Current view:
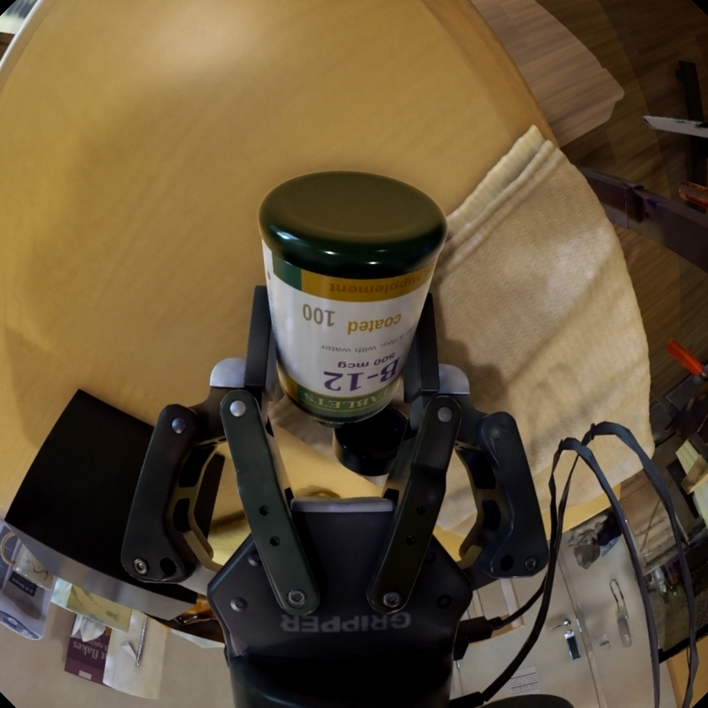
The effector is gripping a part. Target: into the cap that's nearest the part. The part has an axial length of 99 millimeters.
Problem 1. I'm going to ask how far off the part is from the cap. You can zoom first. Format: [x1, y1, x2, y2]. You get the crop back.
[130, 140, 520, 530]
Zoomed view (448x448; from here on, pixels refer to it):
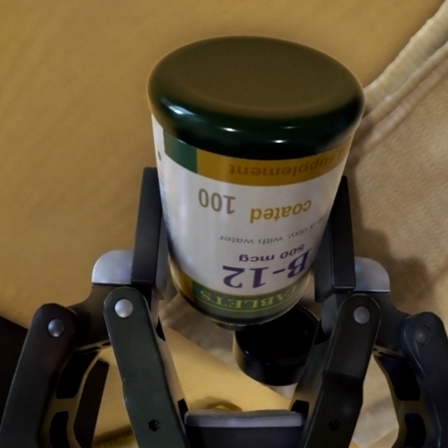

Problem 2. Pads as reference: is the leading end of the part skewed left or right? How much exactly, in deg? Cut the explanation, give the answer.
1 deg right

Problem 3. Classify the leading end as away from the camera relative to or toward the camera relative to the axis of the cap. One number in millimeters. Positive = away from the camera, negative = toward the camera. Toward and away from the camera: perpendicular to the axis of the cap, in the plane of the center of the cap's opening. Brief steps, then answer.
Leading end at [237, 298], cap at [280, 330]
Gap along the axis ≈ 13.1 mm
Pushed straight in, it lands at [236, 319]
Its miss has a component of 6.1 px away from the camera
Scale that way ≈ 1.69 px/mm
Offset = 6.1 / 1.69 = 3.6 mm
Final answer: 3.6

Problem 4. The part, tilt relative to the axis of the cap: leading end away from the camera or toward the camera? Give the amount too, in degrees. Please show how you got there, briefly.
Leading end at [237, 298]
50 mm back along its center line: [244, 214]
If it were straight, that would be at [244, 190]
The difference has a component of 19.6 px toward the camera
At about 1.53 px/mm, that's 19.6 / 1.53 = 12.8 mm
Its rear end leans asin(12.8 / 50) = 15° that way, so its leading end points away from the camera
Final answer: 15 deg away

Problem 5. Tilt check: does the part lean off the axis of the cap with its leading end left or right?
left
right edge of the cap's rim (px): [315, 333]
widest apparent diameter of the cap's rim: 72 px
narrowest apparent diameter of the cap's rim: 53 px
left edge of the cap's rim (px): [244, 326]
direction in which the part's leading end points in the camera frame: [-0.08, 0.63, 0.77]
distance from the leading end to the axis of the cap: 19.6 mm
